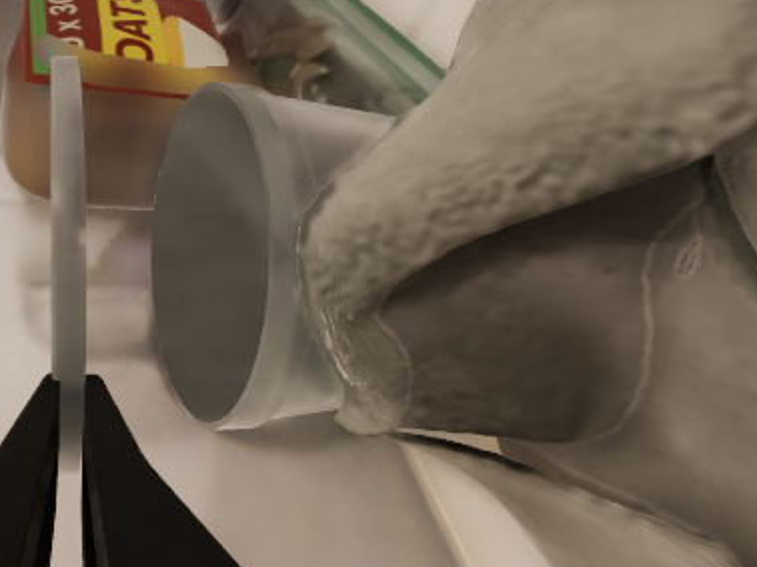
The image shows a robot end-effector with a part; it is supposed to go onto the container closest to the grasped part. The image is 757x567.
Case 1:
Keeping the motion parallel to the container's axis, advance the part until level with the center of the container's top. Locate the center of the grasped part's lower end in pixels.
(205, 262)

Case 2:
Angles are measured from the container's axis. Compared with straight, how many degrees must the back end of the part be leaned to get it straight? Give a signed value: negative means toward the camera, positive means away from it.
-3°

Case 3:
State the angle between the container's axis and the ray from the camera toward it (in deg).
71°

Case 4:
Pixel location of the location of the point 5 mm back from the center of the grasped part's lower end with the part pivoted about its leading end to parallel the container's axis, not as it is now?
(56, 259)

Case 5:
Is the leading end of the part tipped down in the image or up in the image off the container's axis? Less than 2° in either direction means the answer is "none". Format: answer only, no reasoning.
none

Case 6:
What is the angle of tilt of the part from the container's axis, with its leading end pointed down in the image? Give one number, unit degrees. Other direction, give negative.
-1

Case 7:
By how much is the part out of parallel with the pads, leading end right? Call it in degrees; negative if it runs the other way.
86

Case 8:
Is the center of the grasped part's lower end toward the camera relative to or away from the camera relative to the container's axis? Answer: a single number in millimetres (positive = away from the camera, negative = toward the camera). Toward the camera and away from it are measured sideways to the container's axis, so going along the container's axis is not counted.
-12

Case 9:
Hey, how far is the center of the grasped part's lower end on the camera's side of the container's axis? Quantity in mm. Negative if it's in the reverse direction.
12

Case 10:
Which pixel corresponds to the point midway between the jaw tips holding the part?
(72, 396)

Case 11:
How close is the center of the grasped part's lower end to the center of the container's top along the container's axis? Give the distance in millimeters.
42 mm

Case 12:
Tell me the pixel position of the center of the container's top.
(192, 252)

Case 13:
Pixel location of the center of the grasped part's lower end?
(72, 259)
